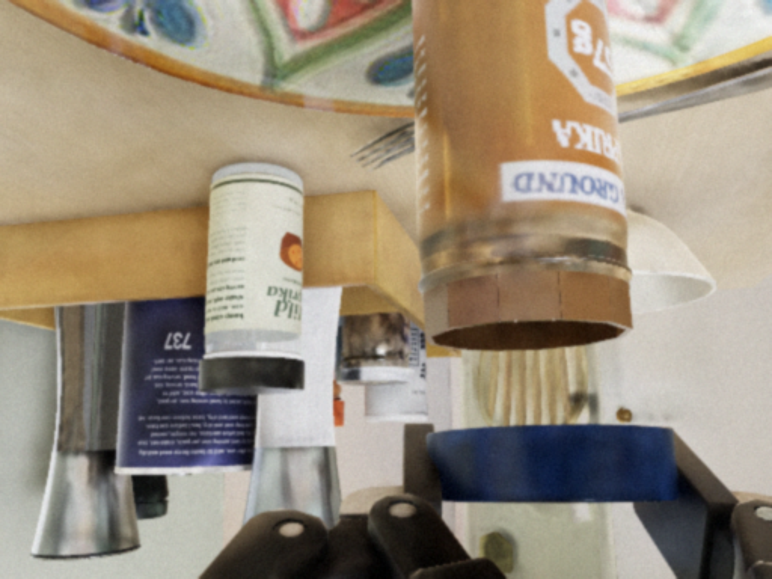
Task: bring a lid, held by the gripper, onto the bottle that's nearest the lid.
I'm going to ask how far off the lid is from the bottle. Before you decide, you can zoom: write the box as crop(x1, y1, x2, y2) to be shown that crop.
crop(300, 159, 720, 579)
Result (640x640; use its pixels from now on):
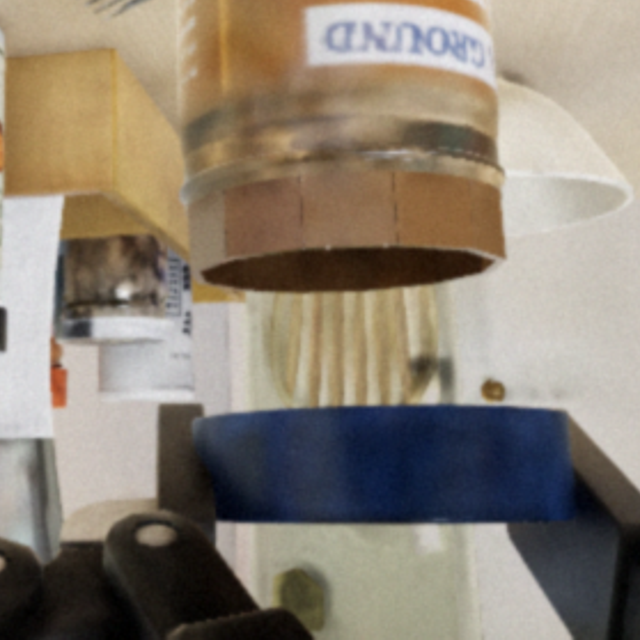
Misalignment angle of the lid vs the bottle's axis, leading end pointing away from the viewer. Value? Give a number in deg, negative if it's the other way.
3
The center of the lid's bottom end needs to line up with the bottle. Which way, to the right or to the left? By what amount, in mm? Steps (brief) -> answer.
Leading end at (373, 418), bottle at (342, 274)
Gap along the axis ≈ 20.5 mm
Pushed straight on, it lands at (364, 273)
Its miss has a component of 21.6 px to the right
Scale that way ≈ 7.07 px/mm
Offset = 21.6 / 7.07 = 3.1 mm
Answer: 3.1 mm left
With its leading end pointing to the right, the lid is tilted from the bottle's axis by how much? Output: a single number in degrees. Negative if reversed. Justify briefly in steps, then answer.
Leading end at (373, 418)
10 mm back along its center line: (378, 492)
If it were straight, that would be at (377, 492)
The difference has a component of 0.2 px to the right
At about 7.43 px/mm, that's 0.2 / 7.43 = 0.0 mm
Its rear end leans asin(0.0 / 10) = 0° that way
Answer: 0
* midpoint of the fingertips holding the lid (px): (350, 457)
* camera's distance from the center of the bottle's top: 16.0 cm
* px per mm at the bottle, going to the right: 7.0
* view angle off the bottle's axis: 82°
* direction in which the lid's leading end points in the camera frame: [-0.01, -0.96, 0.26]
